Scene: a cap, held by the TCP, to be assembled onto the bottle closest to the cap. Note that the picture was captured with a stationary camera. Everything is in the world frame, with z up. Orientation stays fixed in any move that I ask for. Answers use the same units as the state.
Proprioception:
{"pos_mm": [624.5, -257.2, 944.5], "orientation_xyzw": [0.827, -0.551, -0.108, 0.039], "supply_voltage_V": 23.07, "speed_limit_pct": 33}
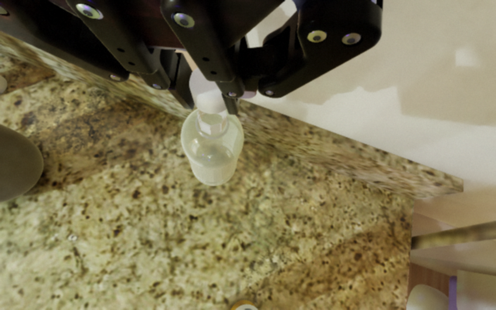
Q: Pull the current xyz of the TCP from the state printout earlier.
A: [624.5, -257.2, 944.5]
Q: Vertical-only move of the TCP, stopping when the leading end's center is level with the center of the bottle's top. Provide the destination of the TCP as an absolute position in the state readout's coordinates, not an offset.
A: [624.5, -257.2, 930.8]
